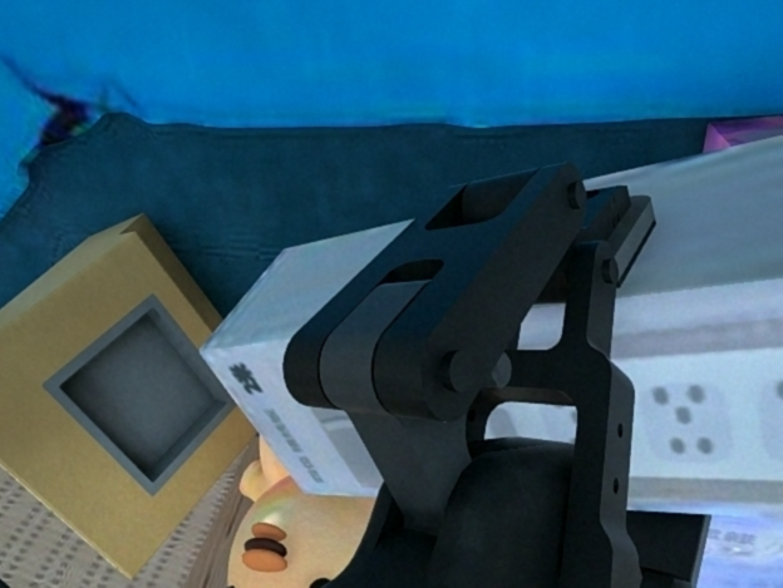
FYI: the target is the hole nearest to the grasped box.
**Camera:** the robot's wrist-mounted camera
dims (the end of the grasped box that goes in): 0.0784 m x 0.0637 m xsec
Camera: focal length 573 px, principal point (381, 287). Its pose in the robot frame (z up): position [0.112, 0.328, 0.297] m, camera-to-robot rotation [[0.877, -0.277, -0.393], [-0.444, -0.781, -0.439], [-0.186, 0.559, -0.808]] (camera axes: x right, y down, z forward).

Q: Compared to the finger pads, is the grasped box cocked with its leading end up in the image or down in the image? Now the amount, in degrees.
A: 1° up

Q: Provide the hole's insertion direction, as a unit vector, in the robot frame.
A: [-0.91, 0.00, -0.41]

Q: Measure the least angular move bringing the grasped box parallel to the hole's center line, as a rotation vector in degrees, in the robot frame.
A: [-1, -14, 3]

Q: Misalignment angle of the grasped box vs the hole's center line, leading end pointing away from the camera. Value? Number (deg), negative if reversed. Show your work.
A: Leading end at (292, 369)
50 mm back along its center line: (397, 360)
If it were straight, that would be at (380, 380)
The difference has a component of 17.2 px away from the camera
At about 1.9 px/mm, that's 17.2 / 1.9 = 9.1 mm
Its rear end leans asin(9.1 / 50) = 10° that way, so its leading end points towards the camera
Final answer: -10

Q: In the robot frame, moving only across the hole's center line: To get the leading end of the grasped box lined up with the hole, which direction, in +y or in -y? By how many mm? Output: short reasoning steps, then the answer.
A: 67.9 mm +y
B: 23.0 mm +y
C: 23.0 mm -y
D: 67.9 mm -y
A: Move down in the image ≈ 23.5 mm, along [-0.33, -0.58, 0.74]
Move away from the camera ≈ 11.6 mm, along [0.24, -0.81, -0.53]
y: 23.5 × -0.58 + 11.6 × -0.81 = -23.0 mm
Final answer: C

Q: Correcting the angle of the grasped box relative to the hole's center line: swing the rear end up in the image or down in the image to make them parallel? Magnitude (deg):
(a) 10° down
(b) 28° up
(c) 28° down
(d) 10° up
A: a

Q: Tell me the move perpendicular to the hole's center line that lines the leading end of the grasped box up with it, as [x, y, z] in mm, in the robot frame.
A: [-5.1, -23.1, 11.3]

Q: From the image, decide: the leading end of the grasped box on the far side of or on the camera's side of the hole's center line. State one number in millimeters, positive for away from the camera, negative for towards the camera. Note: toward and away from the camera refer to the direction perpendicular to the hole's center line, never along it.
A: -11.6

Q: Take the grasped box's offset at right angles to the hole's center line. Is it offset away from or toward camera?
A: Toward

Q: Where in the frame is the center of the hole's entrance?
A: (152, 394)

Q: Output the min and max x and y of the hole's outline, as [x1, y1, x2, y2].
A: [58, 306, 228, 483]

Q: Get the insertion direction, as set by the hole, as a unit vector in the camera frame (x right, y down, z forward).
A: [-0.72, 0.02, 0.69]

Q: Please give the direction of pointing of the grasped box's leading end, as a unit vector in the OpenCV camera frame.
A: [-0.85, 0.14, 0.51]

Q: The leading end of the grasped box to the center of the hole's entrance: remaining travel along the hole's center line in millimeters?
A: 138.6 mm

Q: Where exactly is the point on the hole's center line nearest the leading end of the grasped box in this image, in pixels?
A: (302, 430)

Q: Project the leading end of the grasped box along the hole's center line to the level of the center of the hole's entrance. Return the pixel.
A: (144, 351)
